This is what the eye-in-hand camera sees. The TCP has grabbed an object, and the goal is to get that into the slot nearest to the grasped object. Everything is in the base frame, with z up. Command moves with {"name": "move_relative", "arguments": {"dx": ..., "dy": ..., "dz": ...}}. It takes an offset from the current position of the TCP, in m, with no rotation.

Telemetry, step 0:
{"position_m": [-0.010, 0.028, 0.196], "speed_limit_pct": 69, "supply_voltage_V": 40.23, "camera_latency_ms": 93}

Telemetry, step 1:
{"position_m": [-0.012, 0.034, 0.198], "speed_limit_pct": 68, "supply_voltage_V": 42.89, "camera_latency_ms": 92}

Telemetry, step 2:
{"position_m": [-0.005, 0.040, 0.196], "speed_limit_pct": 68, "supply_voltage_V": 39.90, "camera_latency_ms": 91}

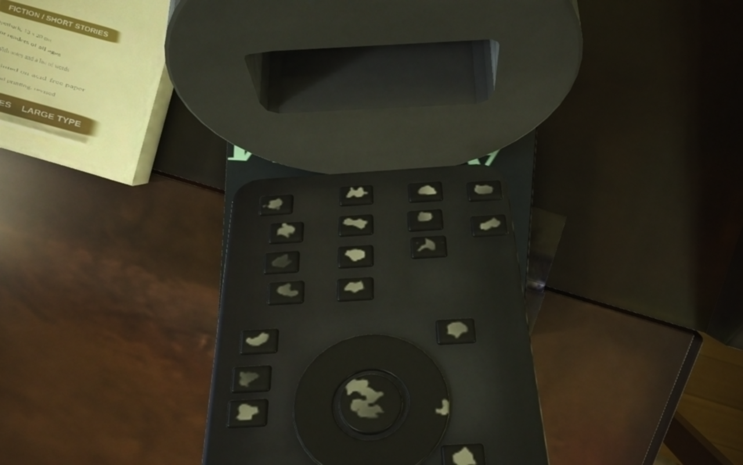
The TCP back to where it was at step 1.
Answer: {"name": "move_relative", "arguments": {"dx": -0.007, "dy": -0.006, "dz": 0.002}}
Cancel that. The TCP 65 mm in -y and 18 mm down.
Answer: {"name": "move_relative", "arguments": {"dx": 0.000, "dy": -0.065, "dz": -0.018}}
